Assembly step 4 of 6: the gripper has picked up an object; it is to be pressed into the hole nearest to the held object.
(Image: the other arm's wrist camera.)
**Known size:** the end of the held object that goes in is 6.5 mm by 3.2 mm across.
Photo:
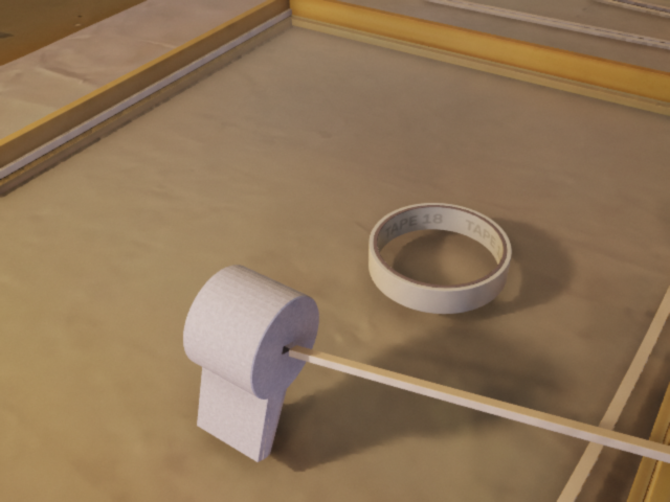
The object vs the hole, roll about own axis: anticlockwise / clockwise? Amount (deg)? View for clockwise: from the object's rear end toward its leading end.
Hard to tell from this view: probably between 17.0° clockwise and 14.0° anticlockwise. A closer look or another angle would help.

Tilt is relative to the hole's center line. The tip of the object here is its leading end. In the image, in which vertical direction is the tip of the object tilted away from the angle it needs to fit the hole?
Down

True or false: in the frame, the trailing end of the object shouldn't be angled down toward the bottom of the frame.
False

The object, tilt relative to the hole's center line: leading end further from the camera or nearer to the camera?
further
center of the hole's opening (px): (287, 348)
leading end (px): (292, 350)
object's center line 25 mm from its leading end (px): (345, 364)
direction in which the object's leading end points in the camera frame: [-0.86, -0.16, 0.48]
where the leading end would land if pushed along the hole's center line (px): (286, 347)
